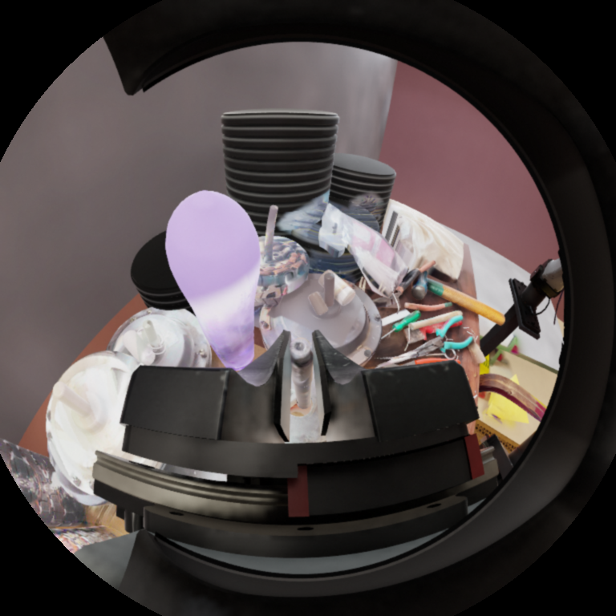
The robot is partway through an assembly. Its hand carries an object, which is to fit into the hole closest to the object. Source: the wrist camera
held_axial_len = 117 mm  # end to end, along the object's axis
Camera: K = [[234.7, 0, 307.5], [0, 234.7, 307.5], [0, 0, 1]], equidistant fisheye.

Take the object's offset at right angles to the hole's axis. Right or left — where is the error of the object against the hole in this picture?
Right
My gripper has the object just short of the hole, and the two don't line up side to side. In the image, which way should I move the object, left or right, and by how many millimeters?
Left, 5 mm
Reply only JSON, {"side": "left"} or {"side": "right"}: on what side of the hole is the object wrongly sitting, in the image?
{"side": "right"}
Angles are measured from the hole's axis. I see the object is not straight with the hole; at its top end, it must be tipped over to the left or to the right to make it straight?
It must be tipped to the right.
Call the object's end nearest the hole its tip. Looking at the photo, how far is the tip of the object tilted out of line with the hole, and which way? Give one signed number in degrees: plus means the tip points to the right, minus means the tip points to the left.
4°
